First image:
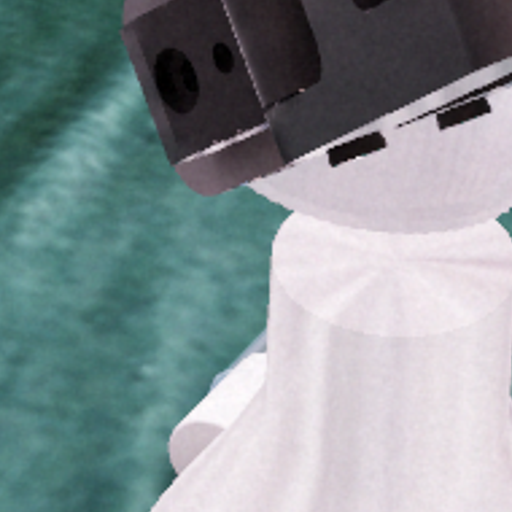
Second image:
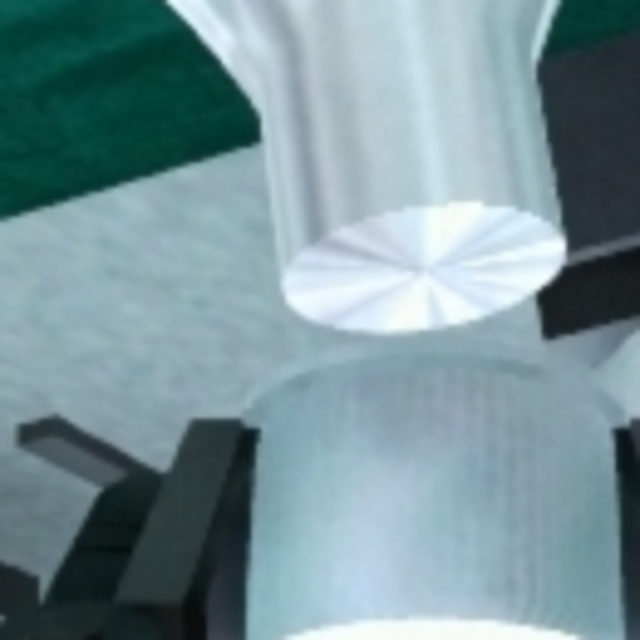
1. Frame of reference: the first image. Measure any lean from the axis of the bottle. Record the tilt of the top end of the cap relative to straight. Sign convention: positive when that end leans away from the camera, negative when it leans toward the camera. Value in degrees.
5°

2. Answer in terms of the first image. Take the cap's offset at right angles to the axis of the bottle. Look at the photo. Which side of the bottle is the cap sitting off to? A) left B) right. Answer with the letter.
A

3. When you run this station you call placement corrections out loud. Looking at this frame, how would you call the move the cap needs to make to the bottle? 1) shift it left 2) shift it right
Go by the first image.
2

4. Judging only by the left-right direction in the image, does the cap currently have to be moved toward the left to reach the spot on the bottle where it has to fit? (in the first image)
No

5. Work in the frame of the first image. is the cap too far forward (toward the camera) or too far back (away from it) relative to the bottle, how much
too far back, 4 mm

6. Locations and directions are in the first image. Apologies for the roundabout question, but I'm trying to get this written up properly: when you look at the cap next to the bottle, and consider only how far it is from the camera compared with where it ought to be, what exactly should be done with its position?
Move it closer to the camera

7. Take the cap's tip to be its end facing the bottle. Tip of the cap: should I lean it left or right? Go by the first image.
Right.
